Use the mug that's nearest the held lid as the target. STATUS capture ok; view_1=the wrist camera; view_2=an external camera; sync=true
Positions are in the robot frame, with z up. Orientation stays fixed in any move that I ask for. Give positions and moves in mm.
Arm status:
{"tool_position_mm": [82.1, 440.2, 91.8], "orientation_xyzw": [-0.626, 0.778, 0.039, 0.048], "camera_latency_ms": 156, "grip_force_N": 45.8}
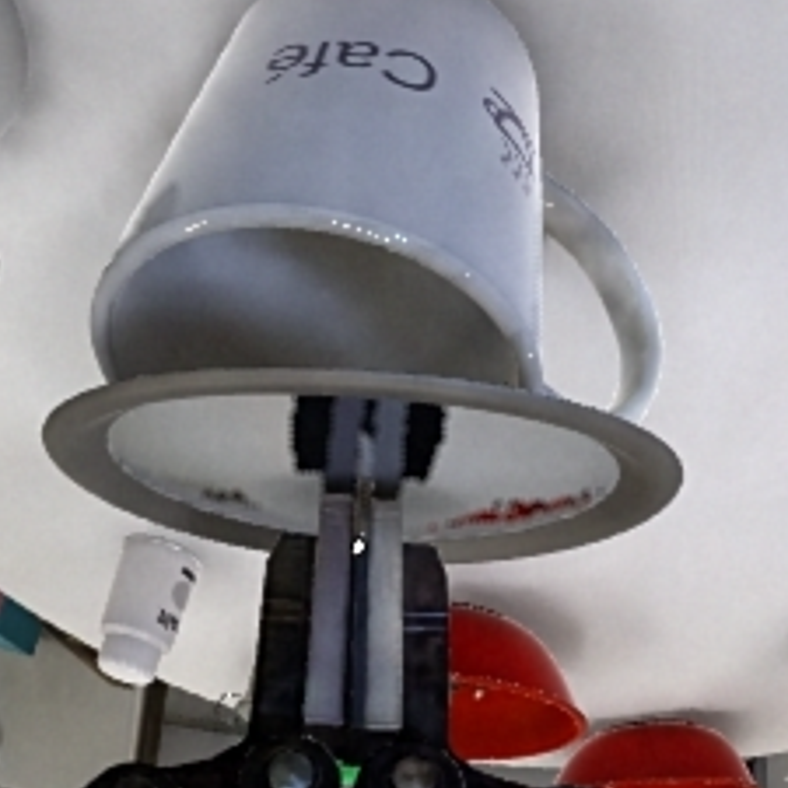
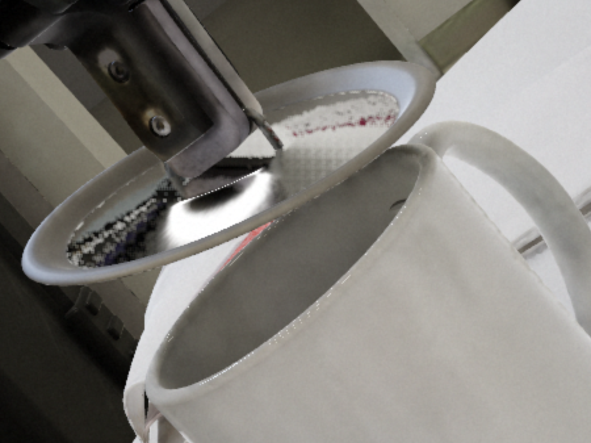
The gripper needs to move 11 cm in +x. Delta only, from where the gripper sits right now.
[110.0, 0.0, 0.0]
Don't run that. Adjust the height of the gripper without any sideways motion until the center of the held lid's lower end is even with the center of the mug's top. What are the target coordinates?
[82.1, 440.2, 72.3]
